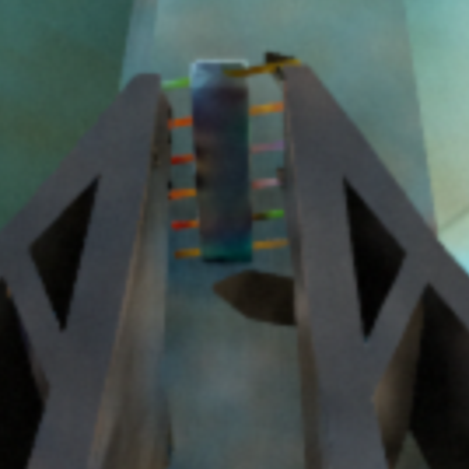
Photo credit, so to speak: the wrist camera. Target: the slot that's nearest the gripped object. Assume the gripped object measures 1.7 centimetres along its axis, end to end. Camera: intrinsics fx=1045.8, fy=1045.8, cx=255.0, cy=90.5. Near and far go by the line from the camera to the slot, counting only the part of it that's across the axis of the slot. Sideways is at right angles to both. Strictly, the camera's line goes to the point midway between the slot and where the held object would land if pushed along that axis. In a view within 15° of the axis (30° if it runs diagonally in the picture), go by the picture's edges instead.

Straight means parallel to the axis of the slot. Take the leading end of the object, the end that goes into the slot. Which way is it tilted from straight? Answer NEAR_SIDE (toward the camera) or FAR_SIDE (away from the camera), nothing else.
FAR_SIDE
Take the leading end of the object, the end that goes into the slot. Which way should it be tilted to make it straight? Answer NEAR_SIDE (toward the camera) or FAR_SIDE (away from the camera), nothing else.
NEAR_SIDE
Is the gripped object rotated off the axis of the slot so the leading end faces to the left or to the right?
right
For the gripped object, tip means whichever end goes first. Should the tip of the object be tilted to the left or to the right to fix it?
The tip should be tilted to the left.
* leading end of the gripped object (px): [236, 257]
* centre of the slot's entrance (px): [281, 300]
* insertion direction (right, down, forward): [-0.31, 0.70, 0.65]
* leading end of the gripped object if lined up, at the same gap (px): [296, 274]
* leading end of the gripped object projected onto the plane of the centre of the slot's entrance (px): [223, 283]
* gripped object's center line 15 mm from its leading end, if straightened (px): [312, 101]
